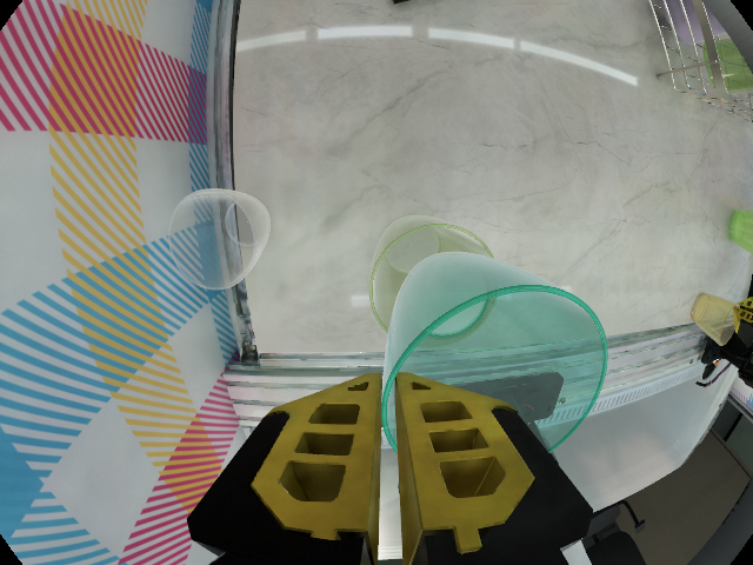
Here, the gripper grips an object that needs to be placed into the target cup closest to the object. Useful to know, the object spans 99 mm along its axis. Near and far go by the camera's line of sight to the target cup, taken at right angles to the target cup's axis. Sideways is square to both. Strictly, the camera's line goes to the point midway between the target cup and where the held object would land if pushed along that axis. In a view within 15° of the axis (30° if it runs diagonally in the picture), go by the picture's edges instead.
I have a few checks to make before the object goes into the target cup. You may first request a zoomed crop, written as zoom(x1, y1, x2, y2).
zoom(290, 120, 640, 470)
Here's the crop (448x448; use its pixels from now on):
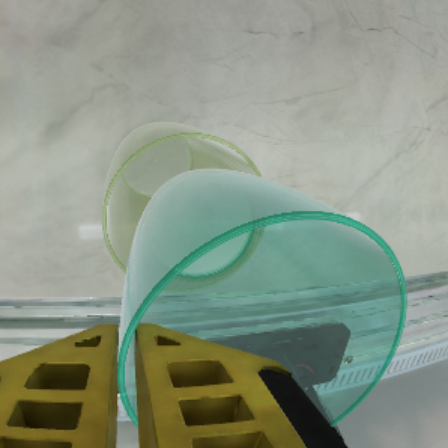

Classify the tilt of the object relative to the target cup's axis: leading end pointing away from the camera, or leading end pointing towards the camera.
Away

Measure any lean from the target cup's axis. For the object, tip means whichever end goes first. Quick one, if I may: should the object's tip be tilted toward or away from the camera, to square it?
Toward

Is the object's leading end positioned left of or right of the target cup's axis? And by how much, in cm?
Right, 0.3 cm

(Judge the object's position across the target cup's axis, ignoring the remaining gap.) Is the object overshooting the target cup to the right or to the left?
right

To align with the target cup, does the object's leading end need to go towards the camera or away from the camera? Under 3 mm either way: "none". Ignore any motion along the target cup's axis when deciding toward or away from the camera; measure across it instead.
Towards

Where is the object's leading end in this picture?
(199, 224)

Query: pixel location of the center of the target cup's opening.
(188, 219)

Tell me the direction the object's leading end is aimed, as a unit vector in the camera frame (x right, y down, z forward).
[0.01, -0.30, 0.95]

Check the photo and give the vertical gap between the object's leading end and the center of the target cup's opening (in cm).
0.3 cm

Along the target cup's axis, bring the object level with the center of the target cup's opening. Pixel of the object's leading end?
(198, 222)
